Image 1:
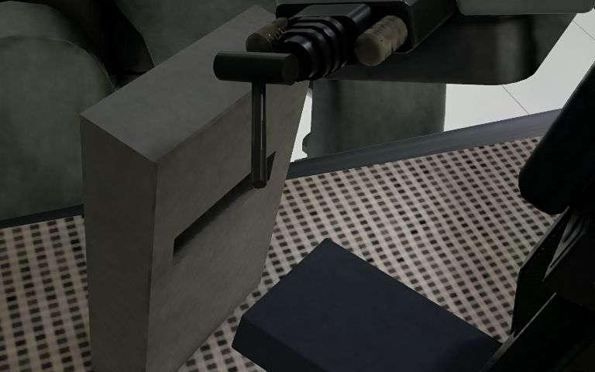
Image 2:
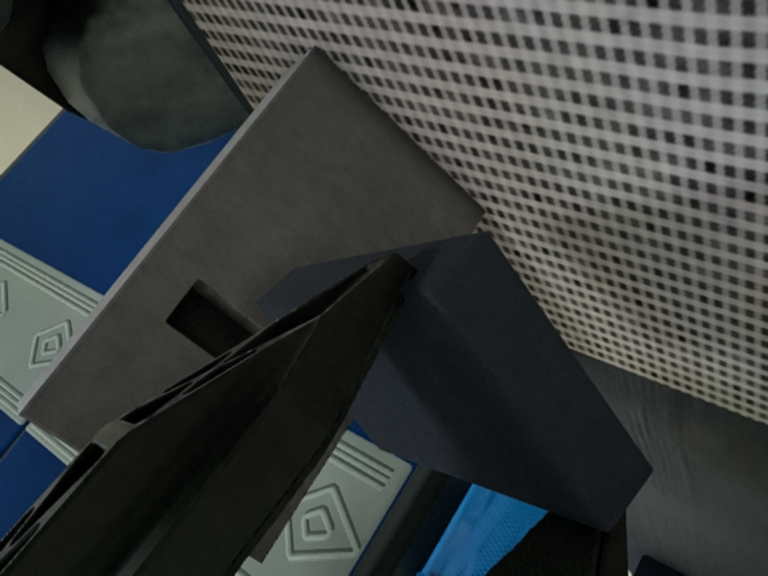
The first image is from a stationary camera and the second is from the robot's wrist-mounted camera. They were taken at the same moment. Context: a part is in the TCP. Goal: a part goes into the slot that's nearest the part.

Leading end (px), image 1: (281, 287)
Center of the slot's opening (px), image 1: (226, 206)
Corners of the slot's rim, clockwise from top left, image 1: (174, 239), (275, 150), (269, 179), (171, 269)
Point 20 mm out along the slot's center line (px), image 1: (282, 243)
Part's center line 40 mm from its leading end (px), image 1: (405, 369)
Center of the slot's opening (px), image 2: (256, 355)
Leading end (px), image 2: (338, 360)
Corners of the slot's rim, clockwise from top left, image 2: (198, 278), (339, 385), (311, 427), (164, 321)
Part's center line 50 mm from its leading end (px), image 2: (459, 381)
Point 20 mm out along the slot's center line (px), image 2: (283, 360)
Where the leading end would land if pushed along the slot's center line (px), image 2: (296, 354)
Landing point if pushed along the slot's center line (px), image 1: (206, 237)

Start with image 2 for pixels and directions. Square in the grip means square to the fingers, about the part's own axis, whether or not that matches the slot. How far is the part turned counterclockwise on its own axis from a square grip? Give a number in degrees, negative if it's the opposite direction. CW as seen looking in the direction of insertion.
-6.0

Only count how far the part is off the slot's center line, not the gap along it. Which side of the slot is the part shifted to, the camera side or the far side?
The far side, 10.3 mm.

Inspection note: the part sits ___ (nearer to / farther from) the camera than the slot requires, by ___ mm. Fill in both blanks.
Farther from, 10.3 mm

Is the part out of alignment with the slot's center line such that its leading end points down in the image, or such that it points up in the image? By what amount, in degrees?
Up, 0.5°

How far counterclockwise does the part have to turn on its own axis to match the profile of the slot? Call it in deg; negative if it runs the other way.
11.9

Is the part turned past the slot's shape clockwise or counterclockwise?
clockwise
